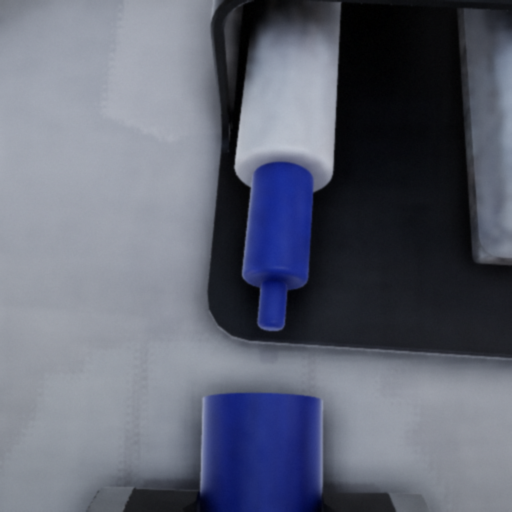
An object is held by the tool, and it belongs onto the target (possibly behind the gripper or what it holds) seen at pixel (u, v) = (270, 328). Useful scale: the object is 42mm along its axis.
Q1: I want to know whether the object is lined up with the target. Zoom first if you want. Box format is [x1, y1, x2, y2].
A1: [80, 190, 390, 500]
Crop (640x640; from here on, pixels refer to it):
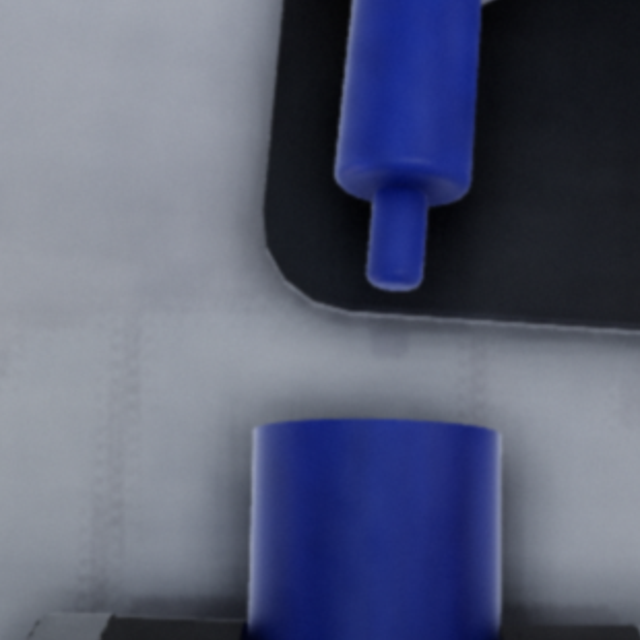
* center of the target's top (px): (393, 286)
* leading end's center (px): (376, 433)
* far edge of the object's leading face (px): (376, 445)
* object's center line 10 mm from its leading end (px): (374, 572)
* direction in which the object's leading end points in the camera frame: [0.02, -0.94, 0.35]
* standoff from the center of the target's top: 10.9 mm
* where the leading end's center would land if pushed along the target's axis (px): (386, 294)
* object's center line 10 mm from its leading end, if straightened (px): (367, 571)
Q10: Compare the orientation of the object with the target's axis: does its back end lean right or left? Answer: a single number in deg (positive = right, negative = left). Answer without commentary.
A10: 3
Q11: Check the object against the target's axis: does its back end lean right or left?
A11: right
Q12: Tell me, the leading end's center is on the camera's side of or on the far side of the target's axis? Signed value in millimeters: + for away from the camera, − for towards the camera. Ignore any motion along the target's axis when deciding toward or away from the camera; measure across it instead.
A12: 3.0
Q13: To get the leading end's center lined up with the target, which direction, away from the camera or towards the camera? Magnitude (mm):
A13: towards, 3.0 mm
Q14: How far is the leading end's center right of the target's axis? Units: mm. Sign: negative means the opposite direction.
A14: -0.5
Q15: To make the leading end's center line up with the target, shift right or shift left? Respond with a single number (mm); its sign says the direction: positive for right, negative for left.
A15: 0.5
